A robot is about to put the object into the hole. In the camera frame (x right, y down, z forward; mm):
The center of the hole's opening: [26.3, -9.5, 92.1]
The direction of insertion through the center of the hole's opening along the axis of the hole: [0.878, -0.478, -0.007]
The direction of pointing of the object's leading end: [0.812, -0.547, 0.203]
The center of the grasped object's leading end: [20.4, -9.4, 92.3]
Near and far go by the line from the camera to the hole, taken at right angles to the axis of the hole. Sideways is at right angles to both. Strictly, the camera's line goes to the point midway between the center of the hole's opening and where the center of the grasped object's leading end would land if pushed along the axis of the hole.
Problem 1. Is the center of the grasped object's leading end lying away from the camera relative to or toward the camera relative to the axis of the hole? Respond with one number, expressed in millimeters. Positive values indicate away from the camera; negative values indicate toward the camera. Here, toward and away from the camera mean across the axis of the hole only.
0.1
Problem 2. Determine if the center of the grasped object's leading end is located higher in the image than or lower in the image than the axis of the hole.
Higher
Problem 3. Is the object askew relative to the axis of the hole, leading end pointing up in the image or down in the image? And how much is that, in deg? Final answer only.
Up, 6 degrees
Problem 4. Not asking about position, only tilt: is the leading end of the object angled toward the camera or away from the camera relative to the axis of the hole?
Away
